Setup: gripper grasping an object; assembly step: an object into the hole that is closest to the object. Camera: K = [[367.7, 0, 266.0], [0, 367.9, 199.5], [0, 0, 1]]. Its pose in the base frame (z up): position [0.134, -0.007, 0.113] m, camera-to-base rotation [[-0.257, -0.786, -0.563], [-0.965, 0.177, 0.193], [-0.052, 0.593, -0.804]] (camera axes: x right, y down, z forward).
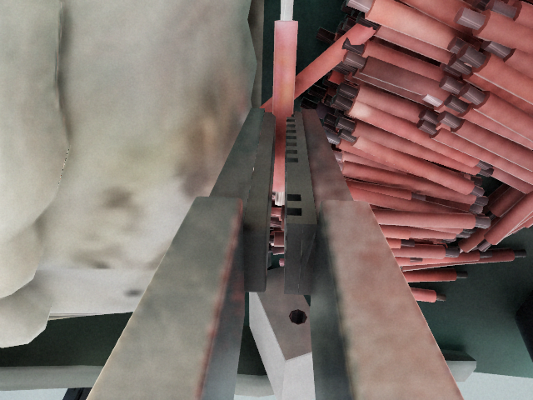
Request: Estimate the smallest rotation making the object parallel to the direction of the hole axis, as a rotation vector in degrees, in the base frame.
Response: [-2, -7, -1]

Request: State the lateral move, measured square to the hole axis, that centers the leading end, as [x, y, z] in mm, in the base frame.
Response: [-2.5, -8.7, -1.7]

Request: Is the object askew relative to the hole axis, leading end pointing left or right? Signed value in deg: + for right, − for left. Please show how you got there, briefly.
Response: Leading end at [279, 204]
30 mm back along its center line: [283, 97]
If it were straight, that would be at [285, 102]
The difference has a component of 2.7 px left
At about 4.16 px/mm, that's 2.7 / 4.16 = 0.6 mm
Its tail end leans asin(0.6 / 30) = 1° that way, so its leading end points right
So: 1

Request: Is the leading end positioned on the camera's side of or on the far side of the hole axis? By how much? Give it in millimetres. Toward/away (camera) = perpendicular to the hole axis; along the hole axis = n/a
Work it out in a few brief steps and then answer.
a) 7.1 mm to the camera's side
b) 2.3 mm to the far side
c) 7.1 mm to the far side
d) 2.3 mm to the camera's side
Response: Leading end at [279, 204], hole at [298, 316]
Gap along the axis ≈ 53.5 mm
Pushed straight in, it lands at [273, 319]
Its miss has a component of 5.3 px towards the camera
Scale that way ≈ 2.28 px/mm
Offset = 5.3 / 2.28 = 2.3 mm
So: d

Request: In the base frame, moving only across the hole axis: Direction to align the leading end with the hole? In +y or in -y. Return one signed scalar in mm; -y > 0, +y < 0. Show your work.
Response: Move right ≈ 8.9 mm, along [-0.28, -0.96, 0.06]
Move away from the camera ≈ 2.3 mm, along [-0.02, -0.06, -1.00]
y: 8.9 × -0.96 + 2.3 × -0.06 = -8.7 mm
So: 8.7

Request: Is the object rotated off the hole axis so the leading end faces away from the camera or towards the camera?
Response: Towards

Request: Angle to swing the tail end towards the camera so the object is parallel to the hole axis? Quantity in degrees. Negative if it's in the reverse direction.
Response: 7
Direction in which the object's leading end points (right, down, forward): [-0.01, 0.87, 0.49]
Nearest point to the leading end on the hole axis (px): [311, 202]
